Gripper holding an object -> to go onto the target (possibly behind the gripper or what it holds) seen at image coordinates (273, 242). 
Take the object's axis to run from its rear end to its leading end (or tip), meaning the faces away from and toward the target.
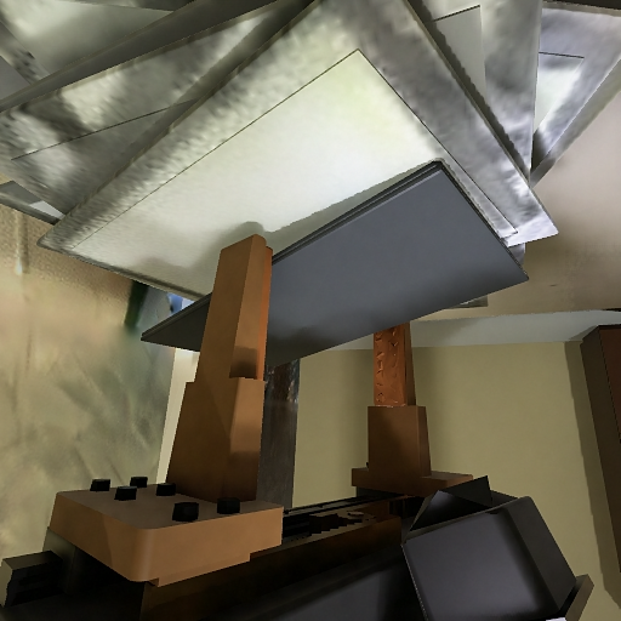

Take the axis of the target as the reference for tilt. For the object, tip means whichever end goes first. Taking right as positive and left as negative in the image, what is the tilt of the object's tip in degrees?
-7°
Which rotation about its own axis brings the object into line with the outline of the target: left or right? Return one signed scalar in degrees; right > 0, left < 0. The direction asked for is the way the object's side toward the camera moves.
0
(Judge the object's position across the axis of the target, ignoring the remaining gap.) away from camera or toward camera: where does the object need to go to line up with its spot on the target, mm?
toward camera, 24.6 mm
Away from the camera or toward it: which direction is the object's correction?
Toward the camera.
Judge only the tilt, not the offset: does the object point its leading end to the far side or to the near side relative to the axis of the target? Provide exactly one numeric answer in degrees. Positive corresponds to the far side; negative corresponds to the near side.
7
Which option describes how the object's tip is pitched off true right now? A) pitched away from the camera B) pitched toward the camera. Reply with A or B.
A
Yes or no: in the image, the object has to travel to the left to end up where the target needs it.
Yes
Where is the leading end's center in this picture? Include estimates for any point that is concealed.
(319, 305)
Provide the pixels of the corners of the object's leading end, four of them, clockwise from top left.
(140, 333), (438, 156), (527, 272), (274, 361)
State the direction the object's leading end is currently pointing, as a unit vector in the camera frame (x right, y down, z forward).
[-0.09, -0.91, 0.40]
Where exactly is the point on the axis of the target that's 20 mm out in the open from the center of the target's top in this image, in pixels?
(268, 310)
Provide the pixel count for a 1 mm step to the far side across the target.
1.7
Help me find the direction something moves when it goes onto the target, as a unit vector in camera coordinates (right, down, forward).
[0.04, -0.95, 0.30]
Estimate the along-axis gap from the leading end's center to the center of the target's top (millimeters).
9.6 mm
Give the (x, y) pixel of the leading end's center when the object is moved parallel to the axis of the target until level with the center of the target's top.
(320, 278)
